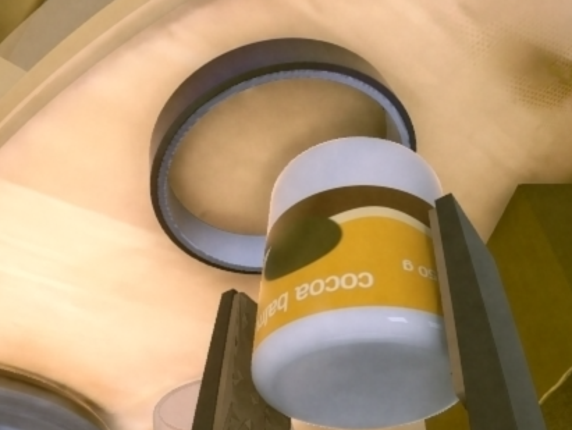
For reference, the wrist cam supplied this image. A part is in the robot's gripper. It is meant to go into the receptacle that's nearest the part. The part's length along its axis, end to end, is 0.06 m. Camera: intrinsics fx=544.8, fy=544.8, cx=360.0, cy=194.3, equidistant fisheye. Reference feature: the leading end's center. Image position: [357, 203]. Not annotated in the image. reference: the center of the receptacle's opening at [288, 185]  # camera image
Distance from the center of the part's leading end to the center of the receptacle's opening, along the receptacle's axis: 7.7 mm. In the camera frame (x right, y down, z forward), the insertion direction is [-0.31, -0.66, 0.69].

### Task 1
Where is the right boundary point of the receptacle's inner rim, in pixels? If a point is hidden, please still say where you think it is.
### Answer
[402, 141]
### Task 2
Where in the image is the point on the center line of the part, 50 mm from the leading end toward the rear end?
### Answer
[365, 353]
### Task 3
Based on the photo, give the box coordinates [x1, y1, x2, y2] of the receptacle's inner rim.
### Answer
[167, 78, 402, 267]
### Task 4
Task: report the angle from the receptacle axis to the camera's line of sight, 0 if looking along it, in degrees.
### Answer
42.7 degrees
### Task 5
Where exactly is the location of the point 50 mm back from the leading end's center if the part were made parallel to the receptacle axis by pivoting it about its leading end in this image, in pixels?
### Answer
[421, 345]
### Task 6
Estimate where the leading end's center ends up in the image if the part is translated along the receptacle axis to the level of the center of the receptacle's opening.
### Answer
[349, 186]
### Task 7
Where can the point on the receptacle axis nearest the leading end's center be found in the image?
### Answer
[294, 203]
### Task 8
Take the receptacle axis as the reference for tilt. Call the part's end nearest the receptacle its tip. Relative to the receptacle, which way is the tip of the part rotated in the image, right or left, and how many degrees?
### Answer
Right, 14.8 degrees
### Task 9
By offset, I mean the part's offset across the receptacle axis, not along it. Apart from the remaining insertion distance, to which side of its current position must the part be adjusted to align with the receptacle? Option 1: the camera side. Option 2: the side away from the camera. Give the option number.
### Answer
1
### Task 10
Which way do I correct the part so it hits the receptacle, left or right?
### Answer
left
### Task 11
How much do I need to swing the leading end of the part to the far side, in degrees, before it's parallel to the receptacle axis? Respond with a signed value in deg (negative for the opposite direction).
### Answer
-4.2
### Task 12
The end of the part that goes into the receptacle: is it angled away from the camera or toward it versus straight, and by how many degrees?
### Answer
Away from the camera, 4.2°
